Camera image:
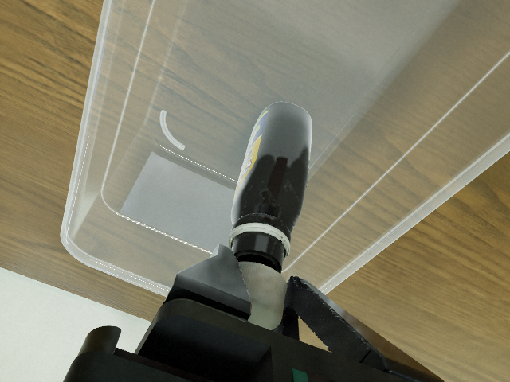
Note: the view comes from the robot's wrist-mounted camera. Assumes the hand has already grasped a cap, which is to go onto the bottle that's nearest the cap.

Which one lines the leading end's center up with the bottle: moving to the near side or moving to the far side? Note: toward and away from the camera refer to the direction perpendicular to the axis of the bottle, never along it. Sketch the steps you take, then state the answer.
Leading end at (252, 282), bottle at (254, 267)
Gap along the axis ≈ 9.6 mm
Pushed straight on, it lands at (255, 264)
Its miss has a component of 3.8 px to the near side
Scale that way ≈ 1.31 px/mm
Offset = 3.8 / 1.31 = 2.9 mm
Answer: far side
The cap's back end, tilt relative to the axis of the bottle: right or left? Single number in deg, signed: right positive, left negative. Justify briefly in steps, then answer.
Leading end at (252, 282)
10 mm back along its center line: (248, 302)
If it were straight, that would be at (248, 303)
The difference has a component of 0.4 px left
At about 2.45 px/mm, that's 0.4 / 2.45 = 0.2 mm
Its back end leans asin(0.2 / 10) = 1° that way, so its leading end points right
Answer: -1
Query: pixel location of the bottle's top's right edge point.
(281, 272)
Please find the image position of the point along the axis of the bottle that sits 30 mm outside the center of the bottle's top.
(243, 329)
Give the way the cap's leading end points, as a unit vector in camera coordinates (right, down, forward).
[0.16, -0.68, 0.72]
